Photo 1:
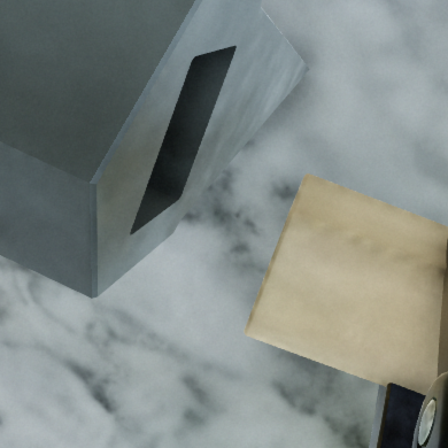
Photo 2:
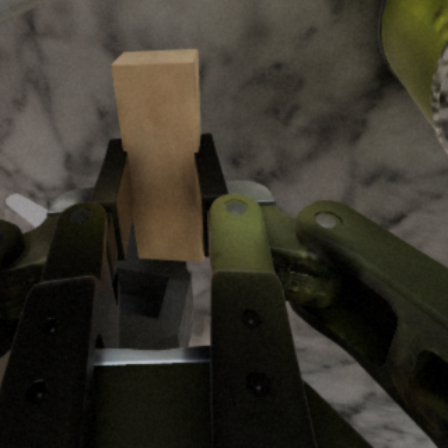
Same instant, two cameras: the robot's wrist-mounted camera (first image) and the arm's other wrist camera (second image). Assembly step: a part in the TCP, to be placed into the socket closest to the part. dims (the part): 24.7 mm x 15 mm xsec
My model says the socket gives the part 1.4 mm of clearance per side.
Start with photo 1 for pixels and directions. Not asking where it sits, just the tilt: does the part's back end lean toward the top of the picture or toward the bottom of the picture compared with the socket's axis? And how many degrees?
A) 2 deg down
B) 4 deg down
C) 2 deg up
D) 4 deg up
D
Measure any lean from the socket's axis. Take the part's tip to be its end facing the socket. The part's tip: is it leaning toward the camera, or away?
toward
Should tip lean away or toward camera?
away
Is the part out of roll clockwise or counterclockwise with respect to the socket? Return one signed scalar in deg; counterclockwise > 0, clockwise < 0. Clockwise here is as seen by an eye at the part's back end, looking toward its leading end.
7
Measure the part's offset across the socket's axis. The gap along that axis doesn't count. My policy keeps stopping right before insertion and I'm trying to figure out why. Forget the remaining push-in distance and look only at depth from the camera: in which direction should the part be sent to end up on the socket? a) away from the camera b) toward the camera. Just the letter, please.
b
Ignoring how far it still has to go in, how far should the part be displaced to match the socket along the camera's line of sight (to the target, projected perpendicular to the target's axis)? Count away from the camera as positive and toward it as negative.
-16.2 mm
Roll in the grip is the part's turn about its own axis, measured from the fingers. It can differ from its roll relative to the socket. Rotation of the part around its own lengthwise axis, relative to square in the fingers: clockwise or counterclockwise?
clockwise
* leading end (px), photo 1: (274, 251)
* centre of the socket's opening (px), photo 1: (185, 136)
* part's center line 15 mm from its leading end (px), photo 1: (358, 283)
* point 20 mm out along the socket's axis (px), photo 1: (309, 192)
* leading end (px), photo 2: (173, 246)
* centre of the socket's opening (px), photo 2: (131, 290)
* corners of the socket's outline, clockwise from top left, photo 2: (108, 265), (169, 277), (157, 319), (91, 304)
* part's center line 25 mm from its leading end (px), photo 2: (168, 194)
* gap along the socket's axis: 0.0175 m
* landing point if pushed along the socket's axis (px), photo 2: (175, 274)
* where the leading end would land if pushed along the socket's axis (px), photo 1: (179, 207)
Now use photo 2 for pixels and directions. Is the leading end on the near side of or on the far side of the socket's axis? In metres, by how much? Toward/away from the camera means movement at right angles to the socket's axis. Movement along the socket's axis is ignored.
0.0032 m to the far side
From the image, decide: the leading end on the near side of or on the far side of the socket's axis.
far side
